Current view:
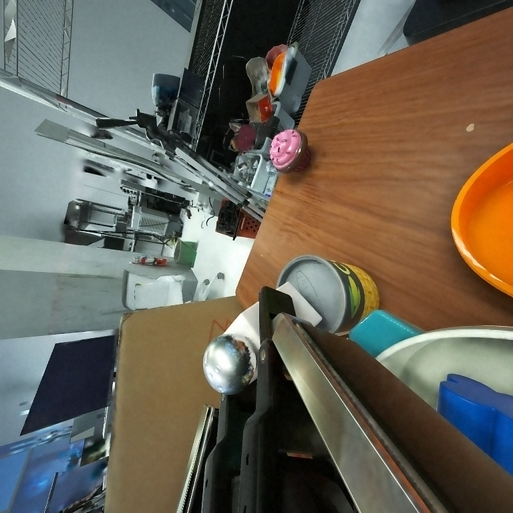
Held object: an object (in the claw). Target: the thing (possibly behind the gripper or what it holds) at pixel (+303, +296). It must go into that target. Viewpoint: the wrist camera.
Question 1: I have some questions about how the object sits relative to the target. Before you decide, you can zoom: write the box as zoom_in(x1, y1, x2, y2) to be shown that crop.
zoom_in(170, 200, 390, 420)
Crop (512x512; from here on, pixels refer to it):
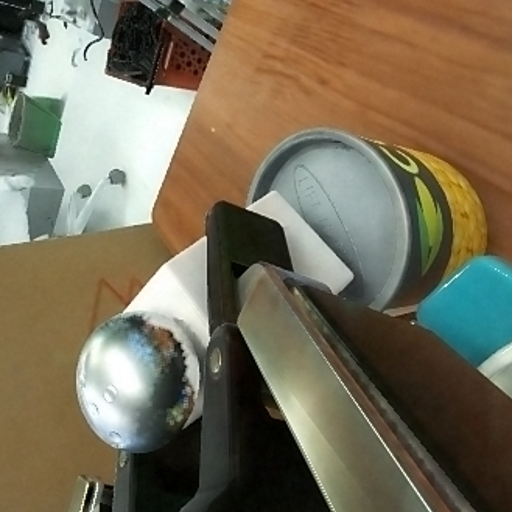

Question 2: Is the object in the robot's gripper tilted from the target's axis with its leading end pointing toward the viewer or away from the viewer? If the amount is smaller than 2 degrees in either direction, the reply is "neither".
Away

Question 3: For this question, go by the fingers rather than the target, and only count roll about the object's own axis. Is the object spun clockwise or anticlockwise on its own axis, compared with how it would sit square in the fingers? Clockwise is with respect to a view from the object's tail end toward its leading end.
Clockwise

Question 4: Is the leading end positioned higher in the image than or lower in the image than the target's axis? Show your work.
Leading end at (280, 261), target at (311, 225)
Gap along the axis ≈ 8.0 mm
Pushed straight in, it lands at (296, 260)
Its miss has a component of 34.6 px toward the bottom of the picture
Scale that way ≈ 3.06 px/mm
Offset = 34.6 / 3.06 = 11.3 mm
Answer: Lower

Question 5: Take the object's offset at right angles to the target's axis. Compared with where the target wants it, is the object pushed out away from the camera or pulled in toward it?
Pushed out

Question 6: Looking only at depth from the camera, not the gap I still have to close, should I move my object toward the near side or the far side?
Toward the near side.

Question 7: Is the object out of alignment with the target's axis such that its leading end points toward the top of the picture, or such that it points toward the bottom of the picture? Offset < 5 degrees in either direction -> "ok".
Up

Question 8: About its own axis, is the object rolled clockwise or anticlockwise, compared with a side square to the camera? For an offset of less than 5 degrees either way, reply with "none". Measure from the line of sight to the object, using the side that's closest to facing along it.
none
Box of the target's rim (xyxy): [250, 137, 395, 321]
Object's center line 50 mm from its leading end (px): (187, 336)
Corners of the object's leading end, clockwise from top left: (275, 187), (357, 275), (285, 332), (218, 250)
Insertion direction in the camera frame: [0.80, 0.13, 0.59]
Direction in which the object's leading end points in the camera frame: [0.59, -0.12, 0.80]
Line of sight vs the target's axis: 39 degrees
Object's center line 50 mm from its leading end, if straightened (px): (149, 269)
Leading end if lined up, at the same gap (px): (295, 225)
